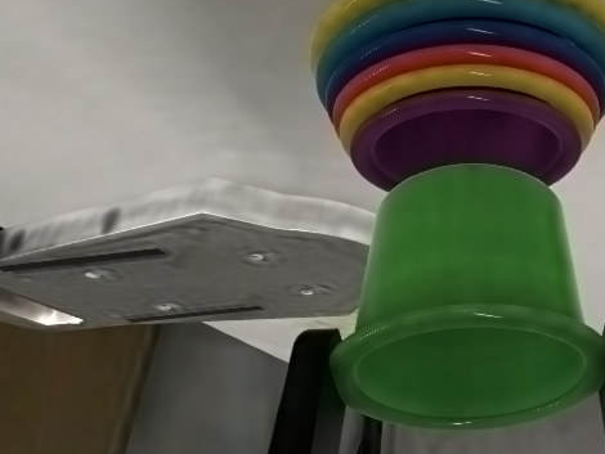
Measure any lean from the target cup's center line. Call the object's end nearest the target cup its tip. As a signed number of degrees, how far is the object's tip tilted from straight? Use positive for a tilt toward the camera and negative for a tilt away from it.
-10.9°
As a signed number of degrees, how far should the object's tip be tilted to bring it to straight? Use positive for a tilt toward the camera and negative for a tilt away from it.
+10.9°
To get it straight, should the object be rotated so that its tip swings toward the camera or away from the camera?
Toward the camera
